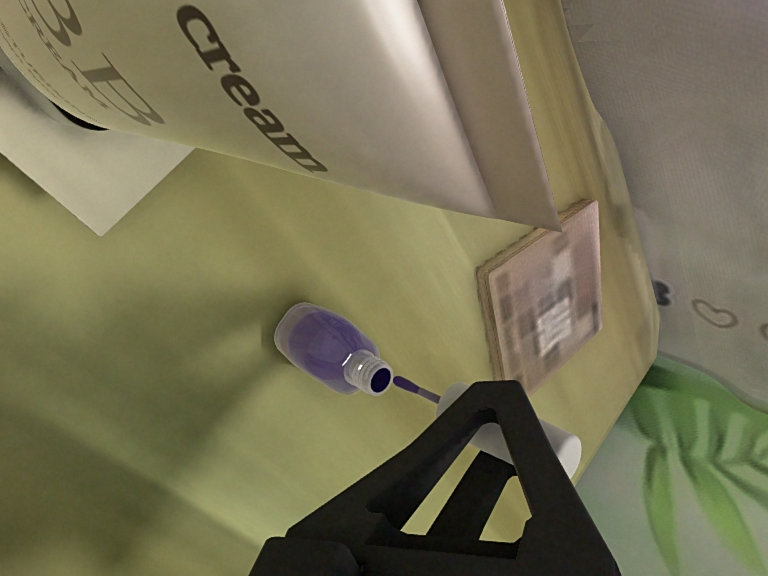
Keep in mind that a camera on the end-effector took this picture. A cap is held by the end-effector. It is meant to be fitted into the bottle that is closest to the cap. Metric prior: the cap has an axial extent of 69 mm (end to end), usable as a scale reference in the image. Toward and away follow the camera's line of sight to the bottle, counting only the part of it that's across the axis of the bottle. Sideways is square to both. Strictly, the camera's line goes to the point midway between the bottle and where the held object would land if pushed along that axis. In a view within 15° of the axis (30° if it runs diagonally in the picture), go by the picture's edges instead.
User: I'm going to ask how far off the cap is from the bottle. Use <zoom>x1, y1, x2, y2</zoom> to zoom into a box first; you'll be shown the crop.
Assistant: <zoom>350, 330, 470, 450</zoom>
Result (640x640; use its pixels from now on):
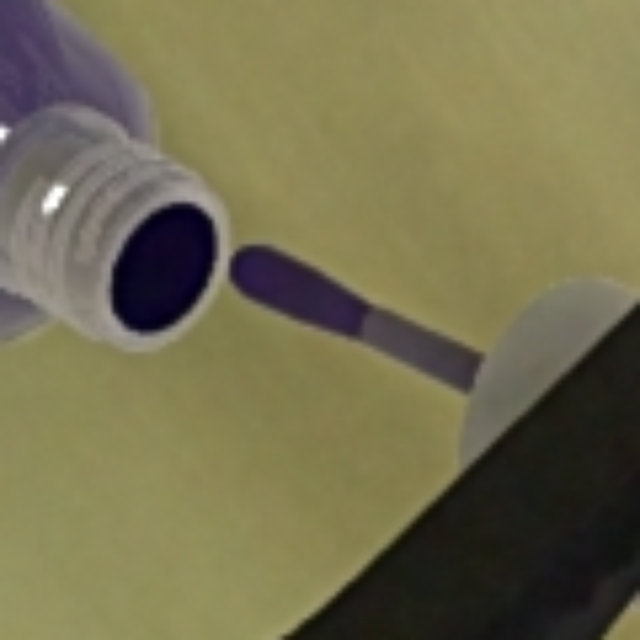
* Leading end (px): (243, 265)
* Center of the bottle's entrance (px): (165, 268)
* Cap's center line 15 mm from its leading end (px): (403, 340)
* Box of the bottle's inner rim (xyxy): [111, 205, 217, 332]
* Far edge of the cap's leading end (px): (260, 275)
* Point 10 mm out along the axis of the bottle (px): (264, 329)
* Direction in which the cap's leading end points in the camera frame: [-0.66, -0.20, 0.72]
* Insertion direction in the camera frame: [-0.63, -0.26, 0.73]
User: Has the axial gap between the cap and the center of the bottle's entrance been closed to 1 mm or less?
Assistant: Yes
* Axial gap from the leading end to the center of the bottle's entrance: 0.3 mm
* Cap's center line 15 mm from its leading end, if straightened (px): (396, 355)
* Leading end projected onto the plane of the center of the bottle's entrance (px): (240, 263)
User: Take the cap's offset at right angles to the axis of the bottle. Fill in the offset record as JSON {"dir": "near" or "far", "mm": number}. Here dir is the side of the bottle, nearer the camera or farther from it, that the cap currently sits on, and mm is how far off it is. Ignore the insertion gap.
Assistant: {"dir": "far", "mm": 6.1}
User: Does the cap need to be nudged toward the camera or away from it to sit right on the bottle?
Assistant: Toward it
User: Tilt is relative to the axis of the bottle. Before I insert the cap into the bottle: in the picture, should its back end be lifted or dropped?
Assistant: Dropped
